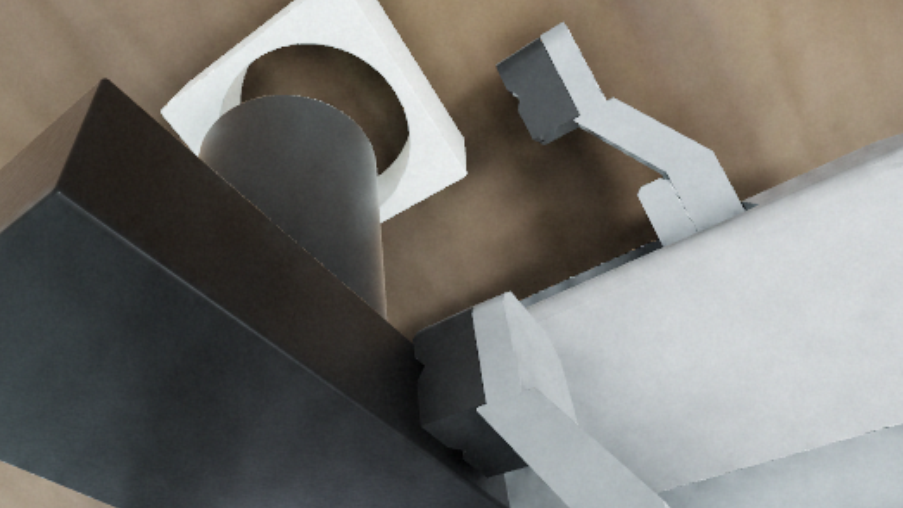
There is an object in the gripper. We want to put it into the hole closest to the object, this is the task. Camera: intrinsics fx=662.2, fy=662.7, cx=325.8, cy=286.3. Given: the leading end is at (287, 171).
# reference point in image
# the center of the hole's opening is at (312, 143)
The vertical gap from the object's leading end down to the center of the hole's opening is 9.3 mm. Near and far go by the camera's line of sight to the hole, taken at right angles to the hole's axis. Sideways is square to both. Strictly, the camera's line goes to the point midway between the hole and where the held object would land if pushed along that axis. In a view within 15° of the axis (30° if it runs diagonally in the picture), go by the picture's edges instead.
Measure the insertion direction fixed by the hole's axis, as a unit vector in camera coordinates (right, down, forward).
[0.14, -0.56, 0.81]
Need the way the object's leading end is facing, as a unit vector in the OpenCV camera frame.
[0.01, -0.75, 0.66]
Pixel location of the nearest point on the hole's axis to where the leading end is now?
(305, 161)
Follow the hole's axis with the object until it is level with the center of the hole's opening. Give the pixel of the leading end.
(296, 152)
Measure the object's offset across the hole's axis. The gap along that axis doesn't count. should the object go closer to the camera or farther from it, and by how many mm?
closer to the camera, 3.6 mm
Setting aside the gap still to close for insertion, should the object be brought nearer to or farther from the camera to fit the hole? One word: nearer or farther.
nearer
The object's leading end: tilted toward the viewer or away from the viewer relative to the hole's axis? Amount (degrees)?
10° toward
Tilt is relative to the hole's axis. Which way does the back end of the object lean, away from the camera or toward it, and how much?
Away from the camera, 10 degrees.
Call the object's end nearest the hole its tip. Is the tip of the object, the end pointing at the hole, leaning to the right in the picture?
No
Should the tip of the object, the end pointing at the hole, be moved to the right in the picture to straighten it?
Yes
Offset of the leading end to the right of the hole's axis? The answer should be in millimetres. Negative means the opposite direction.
-2.4
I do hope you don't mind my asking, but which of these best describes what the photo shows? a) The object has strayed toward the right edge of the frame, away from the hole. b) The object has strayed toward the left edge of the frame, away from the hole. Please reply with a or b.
b
